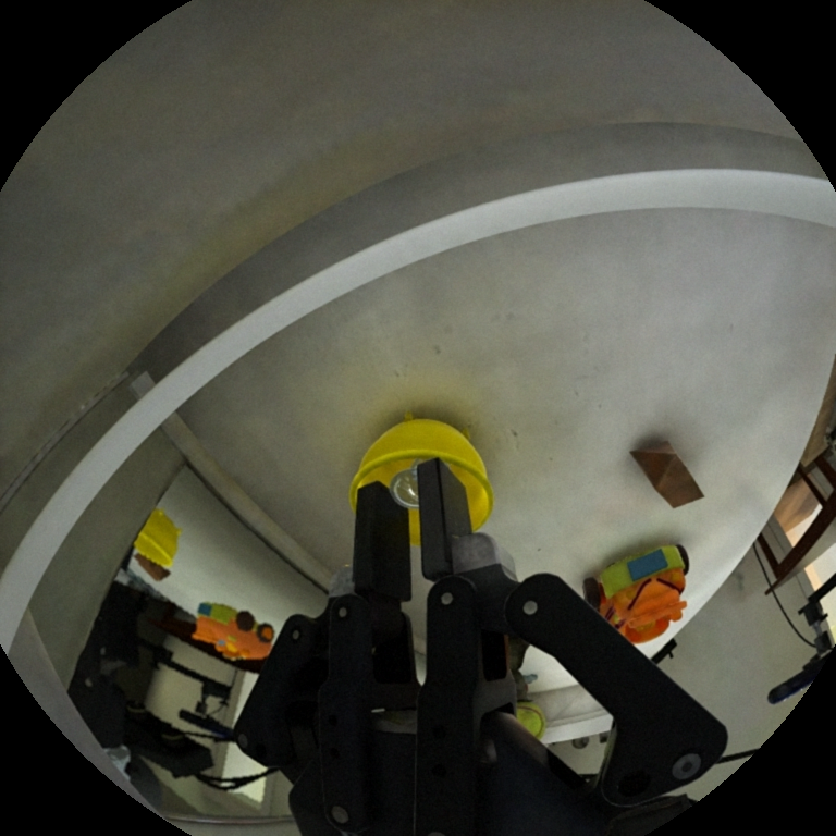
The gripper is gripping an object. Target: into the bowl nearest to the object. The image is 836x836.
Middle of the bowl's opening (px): (421,508)
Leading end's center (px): (417,481)
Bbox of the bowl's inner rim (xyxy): [355, 459, 488, 543]
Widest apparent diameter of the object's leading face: 53 px
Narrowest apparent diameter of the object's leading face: 32 px
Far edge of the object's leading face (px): (416,496)
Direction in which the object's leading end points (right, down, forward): [-0.02, -0.67, 0.74]
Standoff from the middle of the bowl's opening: 3.4 mm
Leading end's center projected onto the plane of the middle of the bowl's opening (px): (418,474)
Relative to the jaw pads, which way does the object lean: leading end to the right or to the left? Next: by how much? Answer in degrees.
0 deg
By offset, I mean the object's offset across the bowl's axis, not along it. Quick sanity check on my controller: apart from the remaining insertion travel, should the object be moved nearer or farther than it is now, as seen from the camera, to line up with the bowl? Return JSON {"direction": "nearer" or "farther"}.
{"direction": "farther"}
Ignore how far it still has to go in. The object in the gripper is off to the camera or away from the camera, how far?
To the camera, 19.7 mm.
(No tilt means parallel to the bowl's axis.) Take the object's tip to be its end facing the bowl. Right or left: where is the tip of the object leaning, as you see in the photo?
left
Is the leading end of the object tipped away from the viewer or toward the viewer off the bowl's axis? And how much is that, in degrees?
7 deg toward
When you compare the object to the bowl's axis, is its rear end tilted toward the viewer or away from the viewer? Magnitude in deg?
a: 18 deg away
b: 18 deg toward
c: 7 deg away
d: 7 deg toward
c
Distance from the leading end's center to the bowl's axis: 19.8 mm
